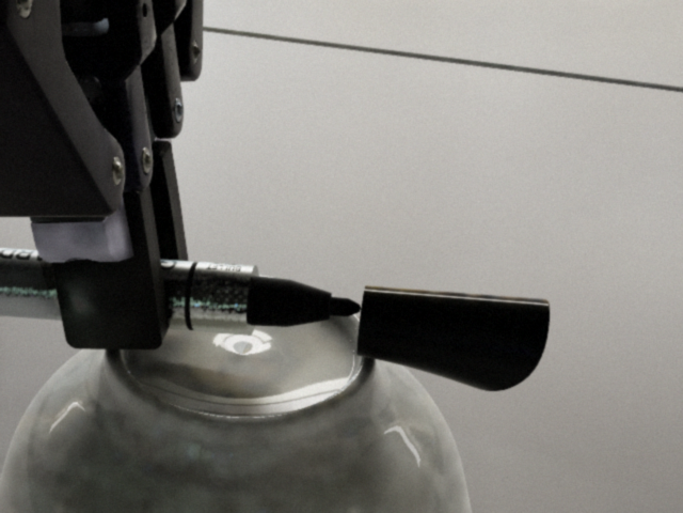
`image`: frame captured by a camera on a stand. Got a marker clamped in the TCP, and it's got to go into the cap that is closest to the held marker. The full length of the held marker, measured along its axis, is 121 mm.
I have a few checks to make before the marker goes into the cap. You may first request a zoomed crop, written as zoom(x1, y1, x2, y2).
zoom(220, 210, 400, 390)
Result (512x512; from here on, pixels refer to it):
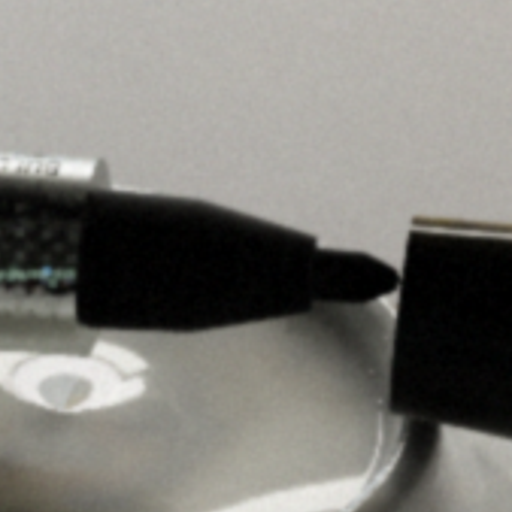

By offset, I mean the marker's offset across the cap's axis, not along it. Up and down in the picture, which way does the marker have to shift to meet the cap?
Down

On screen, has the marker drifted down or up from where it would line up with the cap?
Up

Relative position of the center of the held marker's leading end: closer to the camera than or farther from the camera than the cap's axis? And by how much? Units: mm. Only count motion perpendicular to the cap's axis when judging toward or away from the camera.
Can't tell exactly from this view: somewhere between 11.0 mm closer and 9.0 mm farther. I'd look again from closer, or from another side.

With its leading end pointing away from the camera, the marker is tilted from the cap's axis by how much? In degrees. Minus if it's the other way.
-2

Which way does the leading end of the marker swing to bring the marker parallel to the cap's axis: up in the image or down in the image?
Down
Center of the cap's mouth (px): (401, 315)
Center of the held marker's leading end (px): (400, 280)
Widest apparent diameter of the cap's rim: 173 px
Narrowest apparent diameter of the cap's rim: 9 px
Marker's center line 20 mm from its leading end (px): (143, 261)
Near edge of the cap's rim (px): (397, 314)
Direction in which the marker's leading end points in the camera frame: [0.99, 0.07, -0.10]
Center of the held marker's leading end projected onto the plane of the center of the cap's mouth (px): (404, 281)
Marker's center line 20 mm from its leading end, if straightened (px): (143, 250)
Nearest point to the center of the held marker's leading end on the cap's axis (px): (398, 314)
